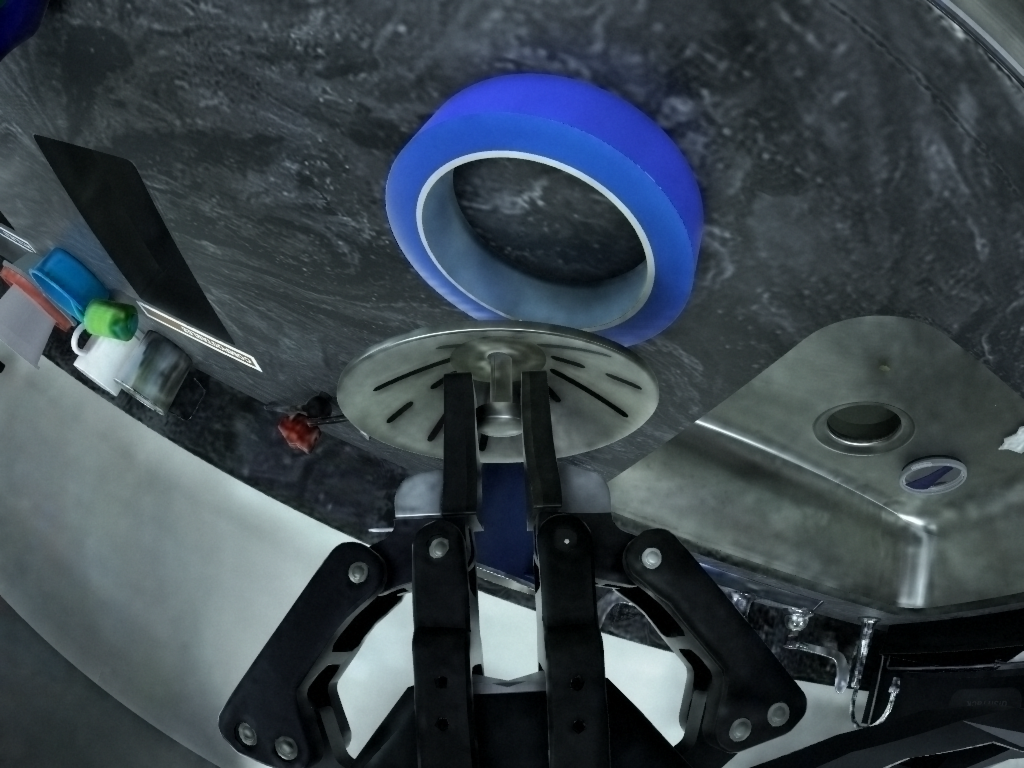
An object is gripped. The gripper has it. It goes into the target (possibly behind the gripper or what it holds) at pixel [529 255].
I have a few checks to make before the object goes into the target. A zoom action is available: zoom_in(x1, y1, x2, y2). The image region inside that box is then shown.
zoom_in(270, 10, 760, 500)
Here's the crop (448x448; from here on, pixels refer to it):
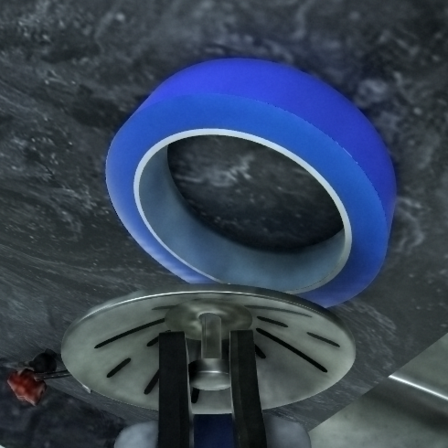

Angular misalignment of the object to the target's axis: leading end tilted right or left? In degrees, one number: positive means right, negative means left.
-20

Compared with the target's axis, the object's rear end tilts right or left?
Right

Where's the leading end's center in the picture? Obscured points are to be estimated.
(208, 316)

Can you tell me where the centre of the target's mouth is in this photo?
(237, 224)

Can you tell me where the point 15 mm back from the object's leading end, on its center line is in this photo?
(208, 361)

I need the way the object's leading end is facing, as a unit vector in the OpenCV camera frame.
[-0.02, -0.90, 0.44]

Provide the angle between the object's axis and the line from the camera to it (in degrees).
61

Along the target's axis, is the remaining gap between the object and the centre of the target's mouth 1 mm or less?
No

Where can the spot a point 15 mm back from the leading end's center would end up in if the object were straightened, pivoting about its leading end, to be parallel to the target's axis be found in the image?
(189, 357)

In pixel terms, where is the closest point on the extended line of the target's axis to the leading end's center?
(197, 312)
